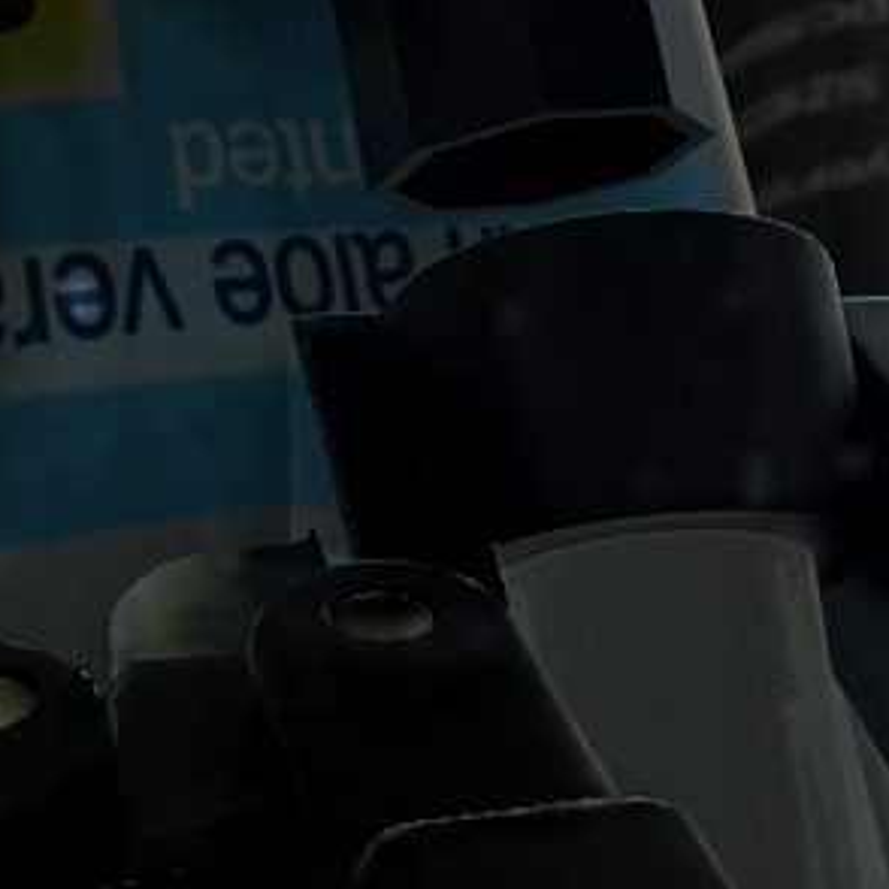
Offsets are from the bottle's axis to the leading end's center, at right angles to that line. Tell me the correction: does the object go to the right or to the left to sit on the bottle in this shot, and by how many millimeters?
To the left, 2.0 millimeters
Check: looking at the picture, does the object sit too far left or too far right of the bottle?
Too far right
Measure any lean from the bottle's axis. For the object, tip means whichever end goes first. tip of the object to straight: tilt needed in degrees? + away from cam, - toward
-7.3°
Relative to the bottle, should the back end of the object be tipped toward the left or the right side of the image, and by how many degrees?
Toward the right side, 3.1 degrees
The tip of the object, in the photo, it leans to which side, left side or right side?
right
